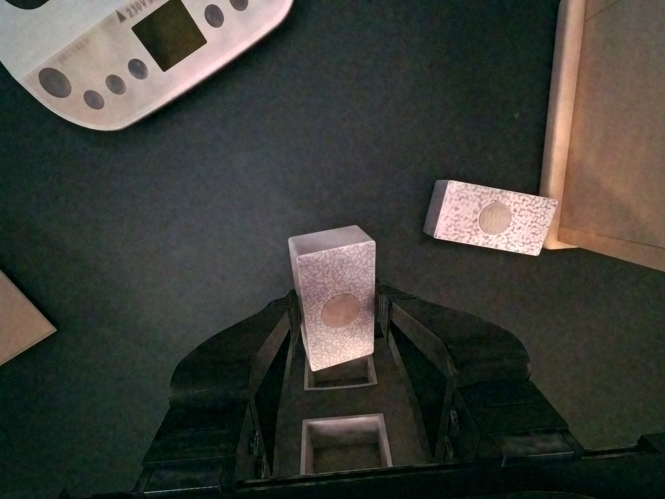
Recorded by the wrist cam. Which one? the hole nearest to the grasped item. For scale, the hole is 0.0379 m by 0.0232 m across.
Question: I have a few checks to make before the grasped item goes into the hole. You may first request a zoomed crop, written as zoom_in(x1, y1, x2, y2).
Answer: zoom_in(210, 170, 480, 440)
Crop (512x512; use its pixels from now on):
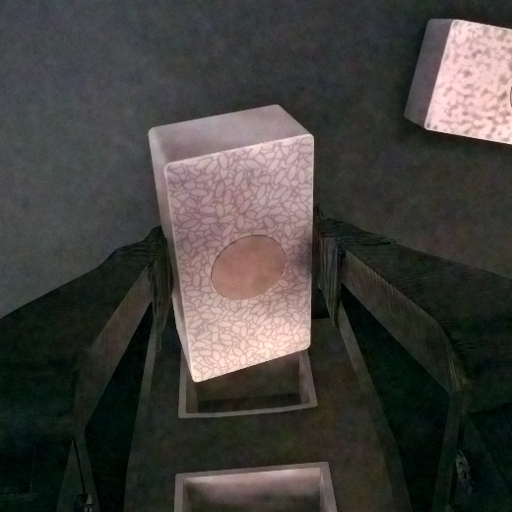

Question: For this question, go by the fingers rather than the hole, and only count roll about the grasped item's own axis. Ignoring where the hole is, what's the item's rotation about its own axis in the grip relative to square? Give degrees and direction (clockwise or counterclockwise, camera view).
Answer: 15.4° counterclockwise

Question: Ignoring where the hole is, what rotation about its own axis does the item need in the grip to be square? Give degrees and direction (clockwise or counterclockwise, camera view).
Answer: 15.4° clockwise

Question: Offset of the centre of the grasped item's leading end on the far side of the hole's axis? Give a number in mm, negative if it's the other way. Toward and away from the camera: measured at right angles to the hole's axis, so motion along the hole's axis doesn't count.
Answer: 0.9

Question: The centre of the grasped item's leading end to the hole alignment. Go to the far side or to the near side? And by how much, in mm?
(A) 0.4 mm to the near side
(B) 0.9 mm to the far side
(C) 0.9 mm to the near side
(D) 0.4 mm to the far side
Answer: C

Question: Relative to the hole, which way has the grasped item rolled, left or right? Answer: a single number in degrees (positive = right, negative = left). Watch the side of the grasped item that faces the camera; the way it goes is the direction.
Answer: 16.1

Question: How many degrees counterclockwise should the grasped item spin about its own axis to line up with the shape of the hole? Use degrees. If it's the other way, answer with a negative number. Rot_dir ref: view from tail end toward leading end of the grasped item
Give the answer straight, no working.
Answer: -16.1

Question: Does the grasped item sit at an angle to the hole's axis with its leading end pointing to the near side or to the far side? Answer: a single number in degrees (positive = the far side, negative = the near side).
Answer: -6.9

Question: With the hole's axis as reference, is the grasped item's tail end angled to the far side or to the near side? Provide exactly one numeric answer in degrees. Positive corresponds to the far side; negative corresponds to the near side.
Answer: 6.9
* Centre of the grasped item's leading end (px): (242, 339)
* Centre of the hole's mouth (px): (245, 375)
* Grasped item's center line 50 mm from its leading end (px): (231, 200)
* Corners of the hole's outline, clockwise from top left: (187, 348), (299, 339), (310, 405), (185, 415)
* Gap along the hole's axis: 16.8 mm
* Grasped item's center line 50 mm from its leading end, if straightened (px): (229, 215)
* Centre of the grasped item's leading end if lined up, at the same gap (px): (242, 342)
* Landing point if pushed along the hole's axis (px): (245, 372)
